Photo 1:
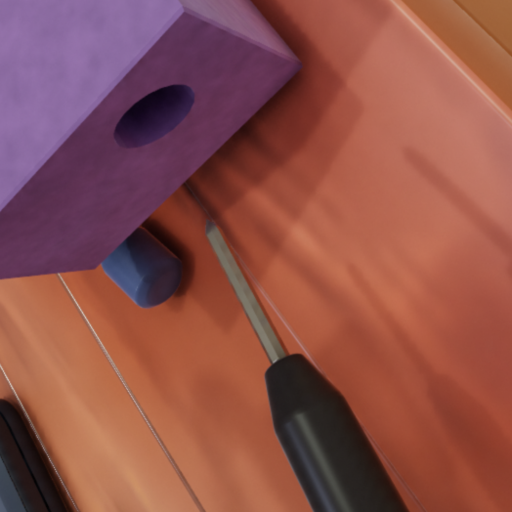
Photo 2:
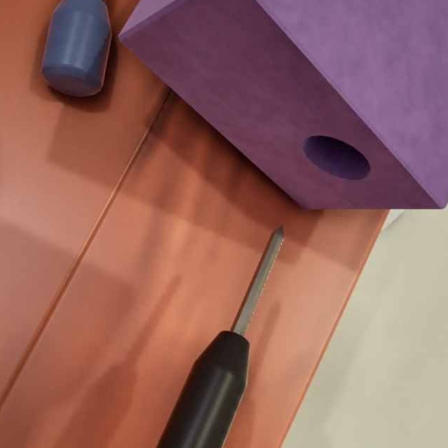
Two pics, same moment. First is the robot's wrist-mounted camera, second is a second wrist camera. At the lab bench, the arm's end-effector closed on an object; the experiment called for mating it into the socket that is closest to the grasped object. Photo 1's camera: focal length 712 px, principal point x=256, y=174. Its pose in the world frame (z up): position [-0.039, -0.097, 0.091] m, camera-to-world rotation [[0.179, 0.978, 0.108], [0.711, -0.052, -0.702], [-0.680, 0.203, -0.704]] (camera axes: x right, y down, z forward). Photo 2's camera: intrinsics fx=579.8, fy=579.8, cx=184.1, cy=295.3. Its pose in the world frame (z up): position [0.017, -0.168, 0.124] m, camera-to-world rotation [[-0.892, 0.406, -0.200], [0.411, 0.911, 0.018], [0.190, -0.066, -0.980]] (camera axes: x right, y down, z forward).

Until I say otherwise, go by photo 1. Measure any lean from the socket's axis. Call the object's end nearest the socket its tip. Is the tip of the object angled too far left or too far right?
Too far right
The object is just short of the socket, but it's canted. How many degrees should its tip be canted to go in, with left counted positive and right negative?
+6°
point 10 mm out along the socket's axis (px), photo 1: x=192, y=171
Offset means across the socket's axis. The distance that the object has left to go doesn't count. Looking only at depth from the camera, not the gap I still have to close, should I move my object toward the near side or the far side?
Toward the near side.
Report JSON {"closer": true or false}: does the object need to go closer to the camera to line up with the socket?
{"closer": true}
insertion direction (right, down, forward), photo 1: [-0.56, -0.76, 0.32]
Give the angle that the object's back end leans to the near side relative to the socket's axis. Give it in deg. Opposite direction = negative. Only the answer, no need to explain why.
9
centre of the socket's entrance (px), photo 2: x=335, y=158
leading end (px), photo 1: x=206, y=218
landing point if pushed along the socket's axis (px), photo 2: x=323, y=149
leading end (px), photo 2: x=282, y=224
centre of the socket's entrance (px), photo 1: x=155, y=117
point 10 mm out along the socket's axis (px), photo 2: x=311, y=205
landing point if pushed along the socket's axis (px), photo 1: x=145, y=131
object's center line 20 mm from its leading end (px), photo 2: x=240, y=324
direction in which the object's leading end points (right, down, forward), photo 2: [0.40, -0.86, 0.32]
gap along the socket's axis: 16.0 mm
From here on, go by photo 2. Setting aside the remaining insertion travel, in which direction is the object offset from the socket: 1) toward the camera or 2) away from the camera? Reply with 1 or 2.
1
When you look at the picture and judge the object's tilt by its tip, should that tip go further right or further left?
The tip should go further right.
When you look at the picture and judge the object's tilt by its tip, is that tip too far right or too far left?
The tip is too far left.
